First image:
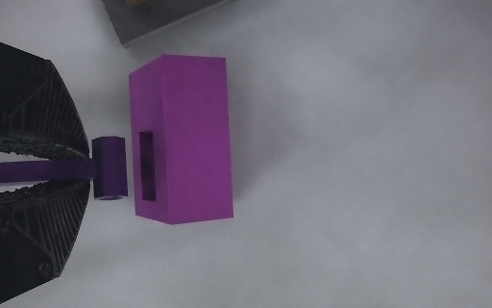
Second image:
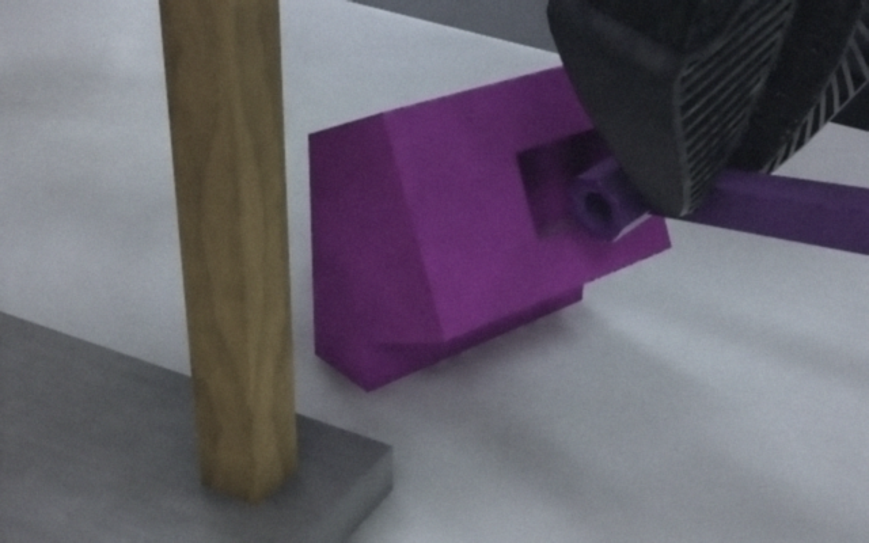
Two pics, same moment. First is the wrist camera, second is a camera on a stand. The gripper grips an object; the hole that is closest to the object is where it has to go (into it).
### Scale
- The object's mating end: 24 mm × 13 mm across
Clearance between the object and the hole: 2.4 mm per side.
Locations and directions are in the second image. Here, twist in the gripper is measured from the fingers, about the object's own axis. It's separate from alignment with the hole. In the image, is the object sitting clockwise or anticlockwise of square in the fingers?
anticlockwise

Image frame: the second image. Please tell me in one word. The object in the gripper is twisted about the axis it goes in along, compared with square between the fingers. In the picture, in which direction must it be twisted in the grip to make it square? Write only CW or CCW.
CW

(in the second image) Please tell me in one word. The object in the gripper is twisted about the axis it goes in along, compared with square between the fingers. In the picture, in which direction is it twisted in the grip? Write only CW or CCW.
CCW

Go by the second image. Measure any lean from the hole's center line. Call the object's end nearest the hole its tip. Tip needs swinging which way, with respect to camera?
Away from the camera.

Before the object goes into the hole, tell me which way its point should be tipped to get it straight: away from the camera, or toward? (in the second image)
Away

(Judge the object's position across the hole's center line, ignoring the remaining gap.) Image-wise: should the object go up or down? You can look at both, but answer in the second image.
Up

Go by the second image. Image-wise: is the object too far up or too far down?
Too far down

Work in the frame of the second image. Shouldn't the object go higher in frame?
Yes

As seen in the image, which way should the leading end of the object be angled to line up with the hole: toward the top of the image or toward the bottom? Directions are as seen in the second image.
bottom

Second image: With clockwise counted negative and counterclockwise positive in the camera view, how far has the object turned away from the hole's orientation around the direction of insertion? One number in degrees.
+11.4°

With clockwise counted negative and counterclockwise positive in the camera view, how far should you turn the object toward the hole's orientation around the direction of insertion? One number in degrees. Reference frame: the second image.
-11.4°
